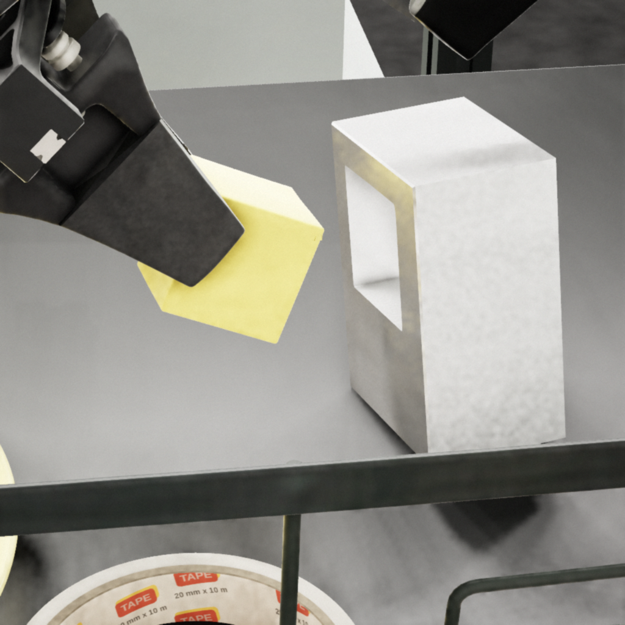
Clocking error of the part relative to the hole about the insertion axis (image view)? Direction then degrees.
CW 2 deg

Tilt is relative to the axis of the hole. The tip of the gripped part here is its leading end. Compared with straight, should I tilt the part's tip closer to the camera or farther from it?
Closer to the camera.

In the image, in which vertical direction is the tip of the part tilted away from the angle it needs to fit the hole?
Down

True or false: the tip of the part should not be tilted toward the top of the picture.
False

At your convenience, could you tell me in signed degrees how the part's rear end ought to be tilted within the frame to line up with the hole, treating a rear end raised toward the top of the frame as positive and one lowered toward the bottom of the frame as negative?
-27°
